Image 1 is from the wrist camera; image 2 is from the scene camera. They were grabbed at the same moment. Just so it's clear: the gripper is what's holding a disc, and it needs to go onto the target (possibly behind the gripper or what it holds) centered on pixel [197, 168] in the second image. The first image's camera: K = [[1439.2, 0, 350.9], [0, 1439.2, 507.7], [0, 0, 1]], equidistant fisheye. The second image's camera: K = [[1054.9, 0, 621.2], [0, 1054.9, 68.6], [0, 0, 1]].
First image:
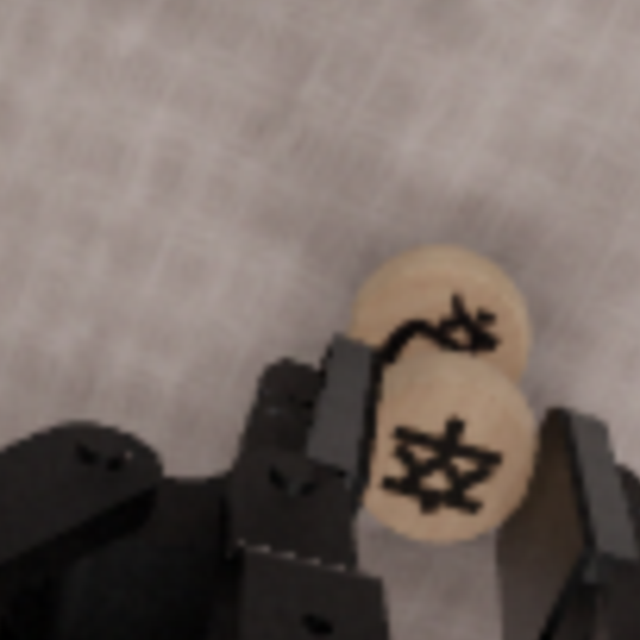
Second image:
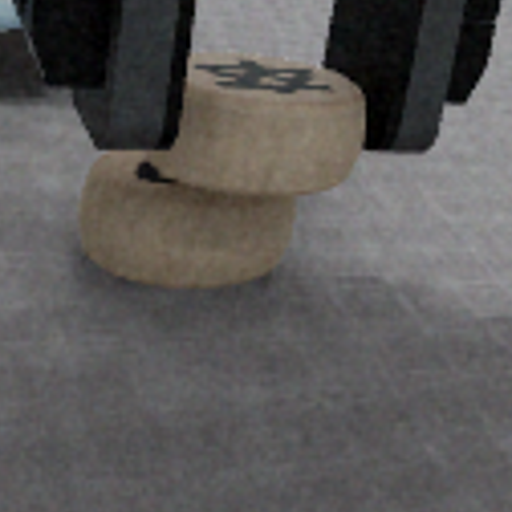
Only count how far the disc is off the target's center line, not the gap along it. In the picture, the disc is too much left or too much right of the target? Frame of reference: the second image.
Too much right
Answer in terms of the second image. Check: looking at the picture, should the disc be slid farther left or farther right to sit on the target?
Farther left
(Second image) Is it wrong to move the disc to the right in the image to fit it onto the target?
Yes
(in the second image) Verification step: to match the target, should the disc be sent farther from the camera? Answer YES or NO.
YES
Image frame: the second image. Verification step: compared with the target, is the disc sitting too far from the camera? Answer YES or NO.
NO
